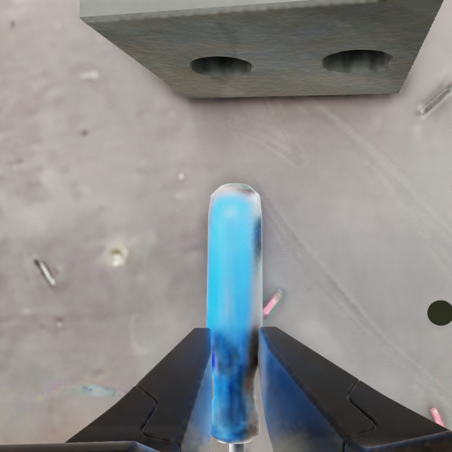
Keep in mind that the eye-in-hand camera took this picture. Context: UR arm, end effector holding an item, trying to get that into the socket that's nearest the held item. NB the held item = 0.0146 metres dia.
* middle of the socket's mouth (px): (221, 67)
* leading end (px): (235, 186)
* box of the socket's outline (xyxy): [188, 56, 254, 77]
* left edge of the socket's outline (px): (188, 66)
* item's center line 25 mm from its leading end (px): (234, 276)
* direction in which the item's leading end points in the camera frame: [0.01, -0.97, 0.26]
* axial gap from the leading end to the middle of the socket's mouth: 32.9 mm
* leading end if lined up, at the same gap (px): (217, 186)
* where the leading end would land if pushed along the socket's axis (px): (239, 66)
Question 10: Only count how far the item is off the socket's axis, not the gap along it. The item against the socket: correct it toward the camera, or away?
away
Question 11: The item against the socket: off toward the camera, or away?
toward the camera
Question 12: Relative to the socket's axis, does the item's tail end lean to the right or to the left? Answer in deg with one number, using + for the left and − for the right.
-1
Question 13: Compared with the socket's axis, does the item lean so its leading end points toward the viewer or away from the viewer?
away
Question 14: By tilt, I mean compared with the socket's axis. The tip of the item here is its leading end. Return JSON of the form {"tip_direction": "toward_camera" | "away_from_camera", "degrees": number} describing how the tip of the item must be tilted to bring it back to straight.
{"tip_direction": "toward_camera", "degrees": 17}
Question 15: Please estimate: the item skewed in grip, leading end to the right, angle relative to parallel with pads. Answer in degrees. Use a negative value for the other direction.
2
